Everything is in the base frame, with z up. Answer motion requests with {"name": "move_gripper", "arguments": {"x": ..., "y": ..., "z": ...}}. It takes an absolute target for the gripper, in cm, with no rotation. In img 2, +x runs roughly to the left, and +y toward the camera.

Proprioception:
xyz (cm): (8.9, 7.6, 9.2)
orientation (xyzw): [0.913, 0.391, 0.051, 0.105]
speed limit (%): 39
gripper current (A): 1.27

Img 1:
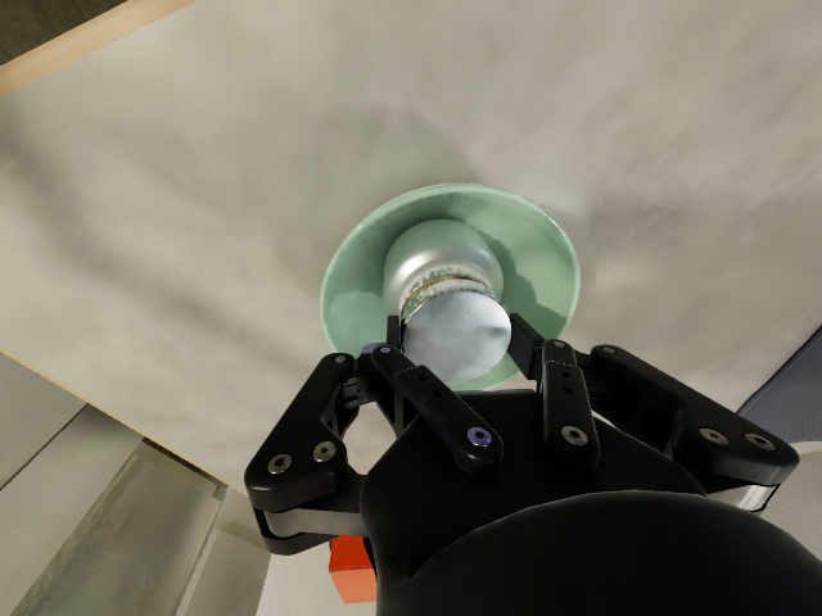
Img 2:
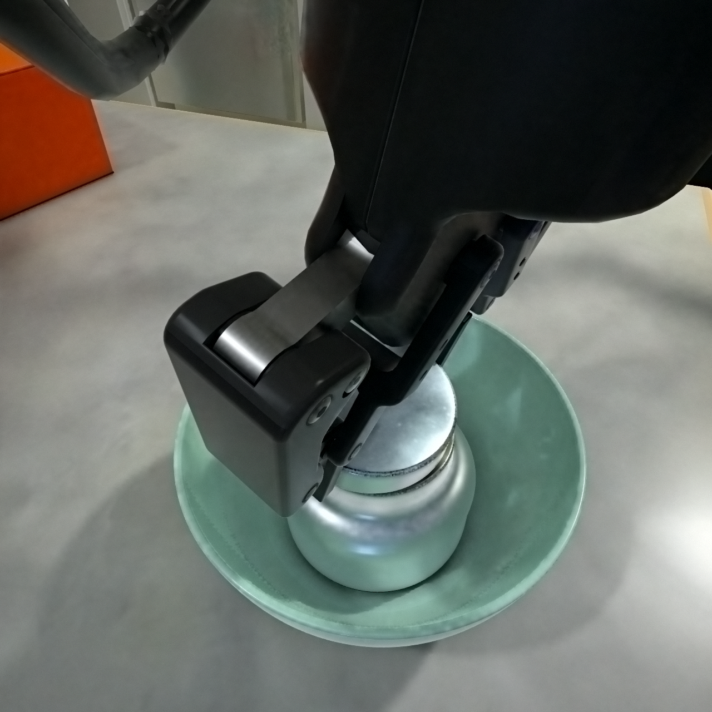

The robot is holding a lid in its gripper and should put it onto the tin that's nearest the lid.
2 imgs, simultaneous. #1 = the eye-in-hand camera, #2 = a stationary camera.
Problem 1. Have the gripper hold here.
{"name": "move_gripper", "arguments": {"x": 8.9, "y": 7.6, "z": 9.2}}
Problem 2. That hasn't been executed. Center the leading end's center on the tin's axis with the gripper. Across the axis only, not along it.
{"name": "move_gripper", "arguments": {"x": 8.5, "y": 7.8, "z": 9.2}}
